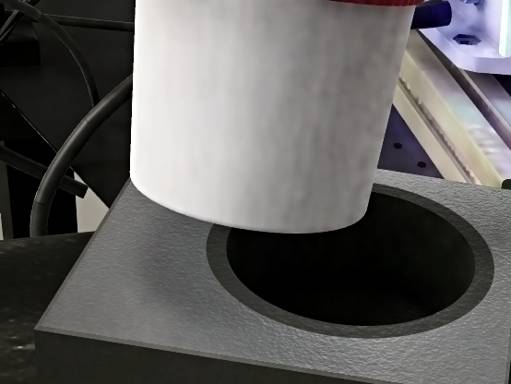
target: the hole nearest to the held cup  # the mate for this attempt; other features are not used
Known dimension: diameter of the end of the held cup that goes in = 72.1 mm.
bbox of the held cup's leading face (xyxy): [130, 156, 365, 235]
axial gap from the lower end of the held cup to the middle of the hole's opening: 11.3 mm
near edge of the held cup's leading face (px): x=245, y=231
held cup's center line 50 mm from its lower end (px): x=273, y=20
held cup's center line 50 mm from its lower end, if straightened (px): x=255, y=30
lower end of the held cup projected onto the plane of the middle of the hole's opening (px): x=249, y=226
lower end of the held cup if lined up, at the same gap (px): x=355, y=219

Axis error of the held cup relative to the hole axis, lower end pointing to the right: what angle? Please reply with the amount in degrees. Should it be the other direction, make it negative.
-5

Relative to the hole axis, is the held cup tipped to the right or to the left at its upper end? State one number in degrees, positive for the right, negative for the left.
5

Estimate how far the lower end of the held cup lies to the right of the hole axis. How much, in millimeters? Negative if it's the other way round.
-30.6

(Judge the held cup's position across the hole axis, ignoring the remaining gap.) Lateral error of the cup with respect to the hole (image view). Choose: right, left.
Left
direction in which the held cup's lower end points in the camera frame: [-0.20, 0.90, 0.39]
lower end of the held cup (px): x=250, y=193

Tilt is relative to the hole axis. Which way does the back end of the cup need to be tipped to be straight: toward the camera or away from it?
The back end needs to be tipped toward the camera.

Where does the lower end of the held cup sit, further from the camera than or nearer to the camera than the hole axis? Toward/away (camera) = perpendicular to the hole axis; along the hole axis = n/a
further

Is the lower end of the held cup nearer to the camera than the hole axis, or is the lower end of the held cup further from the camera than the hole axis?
further
